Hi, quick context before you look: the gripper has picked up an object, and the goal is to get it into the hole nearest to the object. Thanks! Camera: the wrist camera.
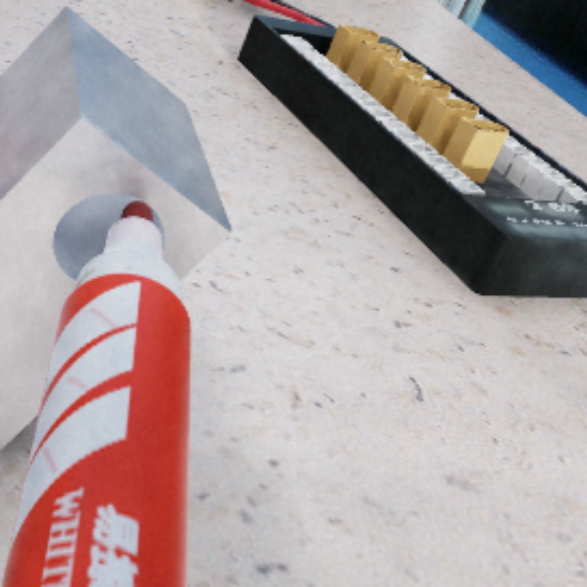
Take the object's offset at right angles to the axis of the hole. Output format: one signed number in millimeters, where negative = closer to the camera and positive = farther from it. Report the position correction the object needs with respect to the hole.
5.8
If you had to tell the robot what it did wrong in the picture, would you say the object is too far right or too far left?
I'd say it's too far right.
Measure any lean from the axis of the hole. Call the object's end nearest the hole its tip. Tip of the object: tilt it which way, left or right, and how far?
9.9° to the left
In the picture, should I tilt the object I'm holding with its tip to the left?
Yes
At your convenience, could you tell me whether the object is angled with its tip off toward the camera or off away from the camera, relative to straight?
Away
